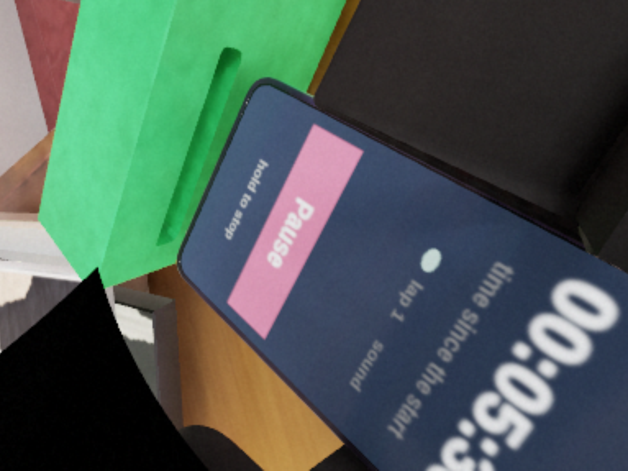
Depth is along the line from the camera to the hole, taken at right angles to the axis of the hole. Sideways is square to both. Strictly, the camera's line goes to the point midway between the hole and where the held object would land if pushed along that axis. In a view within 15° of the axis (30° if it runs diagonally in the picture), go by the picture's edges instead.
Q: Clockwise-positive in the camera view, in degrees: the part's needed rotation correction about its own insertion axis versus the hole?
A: -8°
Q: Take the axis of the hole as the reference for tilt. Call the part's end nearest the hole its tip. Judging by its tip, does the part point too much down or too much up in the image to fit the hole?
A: down
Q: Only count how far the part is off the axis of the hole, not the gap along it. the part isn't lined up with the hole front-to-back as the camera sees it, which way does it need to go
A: forward, toward the camera
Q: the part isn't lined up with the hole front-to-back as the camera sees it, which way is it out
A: back, away from the camera
